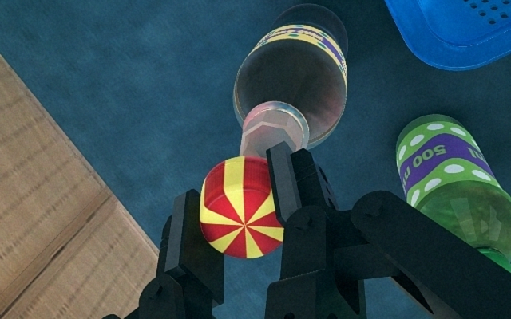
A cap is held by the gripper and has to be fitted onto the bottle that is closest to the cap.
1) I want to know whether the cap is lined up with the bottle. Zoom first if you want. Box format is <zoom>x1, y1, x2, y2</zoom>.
<zoom>170, 70, 380, 280</zoom>
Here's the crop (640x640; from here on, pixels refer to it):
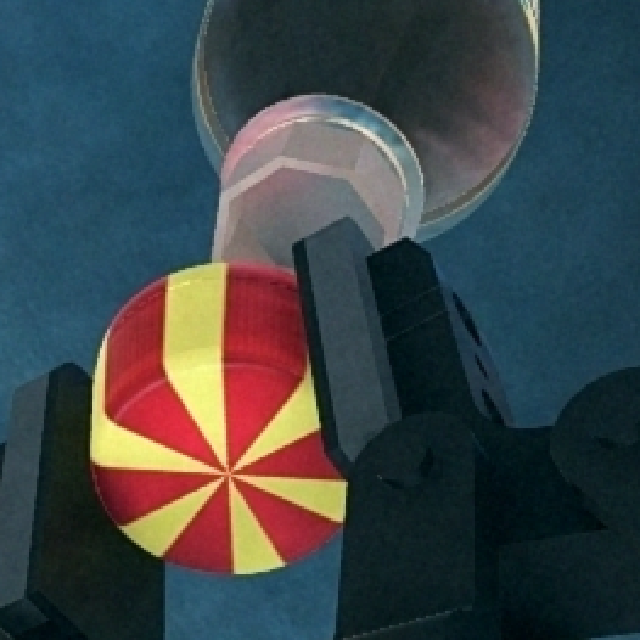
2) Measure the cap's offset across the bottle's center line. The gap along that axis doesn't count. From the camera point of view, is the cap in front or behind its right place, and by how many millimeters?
Behind, 3 mm
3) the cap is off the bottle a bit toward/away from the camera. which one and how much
away, 3 mm
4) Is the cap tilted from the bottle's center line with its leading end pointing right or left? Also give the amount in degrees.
10° left
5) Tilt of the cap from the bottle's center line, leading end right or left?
left
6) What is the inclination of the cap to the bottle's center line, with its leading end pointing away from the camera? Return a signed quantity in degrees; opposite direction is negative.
-1
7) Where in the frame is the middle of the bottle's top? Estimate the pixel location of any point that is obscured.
(302, 245)
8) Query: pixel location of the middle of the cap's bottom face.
(233, 380)
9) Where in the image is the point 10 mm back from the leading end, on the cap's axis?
(230, 430)
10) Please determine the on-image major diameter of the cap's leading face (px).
273
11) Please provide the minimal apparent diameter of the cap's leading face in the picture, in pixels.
228
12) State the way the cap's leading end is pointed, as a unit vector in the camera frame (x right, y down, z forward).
[0.02, -0.48, 0.88]
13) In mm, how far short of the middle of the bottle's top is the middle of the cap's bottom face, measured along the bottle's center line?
35 mm
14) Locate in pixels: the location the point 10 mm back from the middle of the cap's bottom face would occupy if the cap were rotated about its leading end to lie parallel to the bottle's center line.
(216, 424)
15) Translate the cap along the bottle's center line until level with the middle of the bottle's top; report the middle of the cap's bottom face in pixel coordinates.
(281, 257)
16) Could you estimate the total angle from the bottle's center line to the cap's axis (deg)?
10
